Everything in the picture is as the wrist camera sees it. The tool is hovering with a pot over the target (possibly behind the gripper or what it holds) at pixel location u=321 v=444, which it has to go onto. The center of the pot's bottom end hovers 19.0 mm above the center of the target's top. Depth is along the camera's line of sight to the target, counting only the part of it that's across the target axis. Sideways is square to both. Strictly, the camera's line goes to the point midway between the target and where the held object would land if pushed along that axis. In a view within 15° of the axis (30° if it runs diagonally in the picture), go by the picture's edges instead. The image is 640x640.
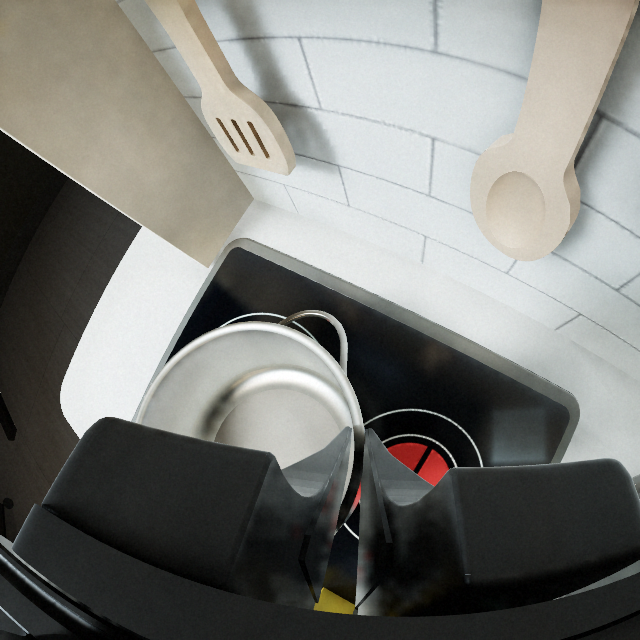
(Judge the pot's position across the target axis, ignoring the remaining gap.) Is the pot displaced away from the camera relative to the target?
Yes

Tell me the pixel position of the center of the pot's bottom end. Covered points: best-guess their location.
[272, 458]

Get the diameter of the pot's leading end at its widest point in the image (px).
167 px

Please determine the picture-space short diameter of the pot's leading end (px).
157 px

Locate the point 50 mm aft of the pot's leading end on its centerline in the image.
[226, 444]

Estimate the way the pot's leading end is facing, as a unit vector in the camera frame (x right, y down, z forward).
[0.29, 0.48, 0.83]

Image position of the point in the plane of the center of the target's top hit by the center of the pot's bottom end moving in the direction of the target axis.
[284, 454]

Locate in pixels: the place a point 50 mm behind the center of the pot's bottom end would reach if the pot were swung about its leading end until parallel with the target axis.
[229, 472]

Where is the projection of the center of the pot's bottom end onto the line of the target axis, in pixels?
[313, 448]
